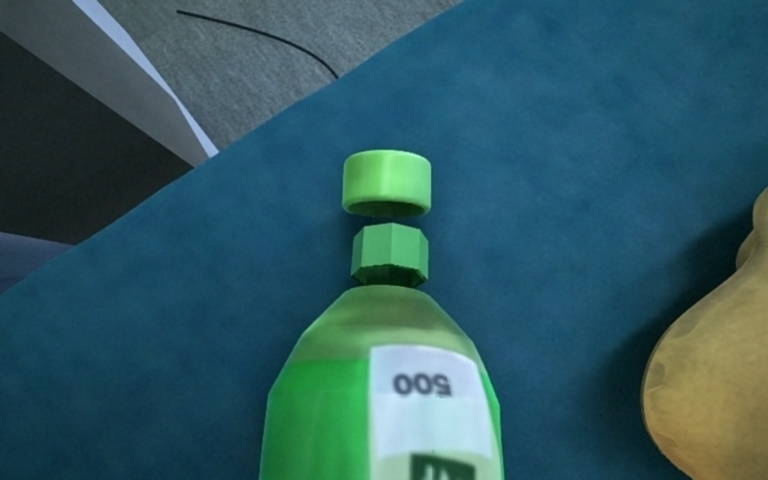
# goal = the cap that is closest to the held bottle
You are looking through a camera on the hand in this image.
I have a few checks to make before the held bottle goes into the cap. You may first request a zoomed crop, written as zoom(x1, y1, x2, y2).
zoom(250, 70, 660, 480)
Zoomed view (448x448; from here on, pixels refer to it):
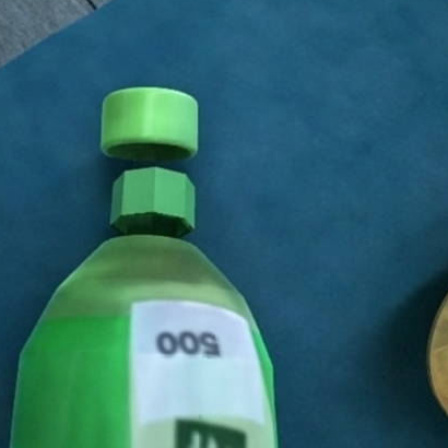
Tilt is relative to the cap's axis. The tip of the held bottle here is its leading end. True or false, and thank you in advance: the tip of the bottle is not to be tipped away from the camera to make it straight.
True
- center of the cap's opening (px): (149, 152)
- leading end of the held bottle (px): (154, 185)
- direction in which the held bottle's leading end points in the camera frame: [0.05, -0.91, 0.42]
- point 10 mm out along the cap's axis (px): (147, 183)
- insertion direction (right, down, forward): [0.04, -0.99, 0.15]
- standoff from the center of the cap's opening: 10 mm
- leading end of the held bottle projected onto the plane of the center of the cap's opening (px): (155, 153)
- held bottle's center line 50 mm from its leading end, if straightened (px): (148, 348)
